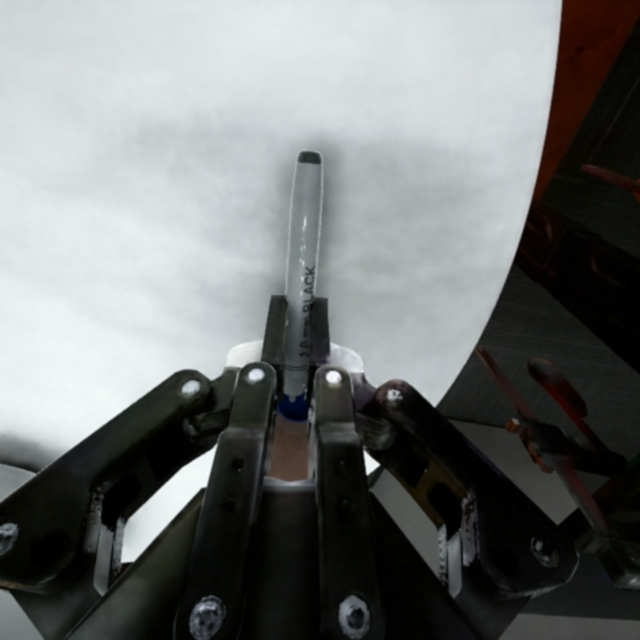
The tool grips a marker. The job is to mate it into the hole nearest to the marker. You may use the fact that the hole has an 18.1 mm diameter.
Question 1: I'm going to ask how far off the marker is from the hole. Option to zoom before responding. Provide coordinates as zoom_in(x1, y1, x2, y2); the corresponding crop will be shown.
zoom_in(200, 310, 360, 470)
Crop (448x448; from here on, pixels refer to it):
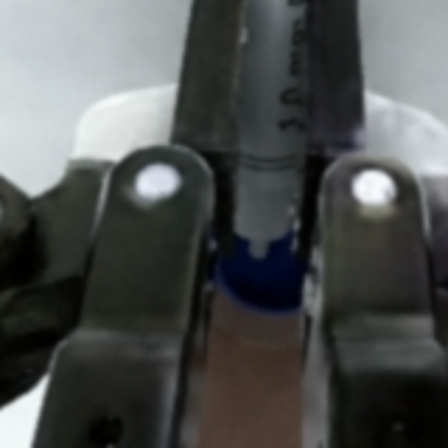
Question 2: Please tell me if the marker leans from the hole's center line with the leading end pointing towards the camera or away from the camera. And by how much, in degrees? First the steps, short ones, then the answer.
Leading end at (258,257)
30 mm back along its center line: (270,92)
If it were straight, that would be at (271,113)
The difference has a component of 24.1 px away from the camera
At about 4.3 px/mm, that's 24.1 / 4.3 = 5.6 mm
Its rear end leans asin(5.6 / 30) = 11° that way, so its leading end points towards the camera
Final answer: Towards, 11 deg
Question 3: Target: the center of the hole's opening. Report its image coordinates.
(276,265)
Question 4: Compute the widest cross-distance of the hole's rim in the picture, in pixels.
111 px
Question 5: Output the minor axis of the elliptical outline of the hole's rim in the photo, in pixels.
85 px
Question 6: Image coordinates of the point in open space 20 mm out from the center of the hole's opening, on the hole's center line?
(286,174)
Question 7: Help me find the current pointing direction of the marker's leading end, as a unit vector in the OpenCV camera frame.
[-0.09, 0.91, 0.40]
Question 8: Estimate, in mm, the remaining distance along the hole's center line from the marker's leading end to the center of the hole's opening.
1.9 mm
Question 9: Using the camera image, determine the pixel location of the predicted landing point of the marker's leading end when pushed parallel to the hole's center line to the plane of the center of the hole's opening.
(257,265)
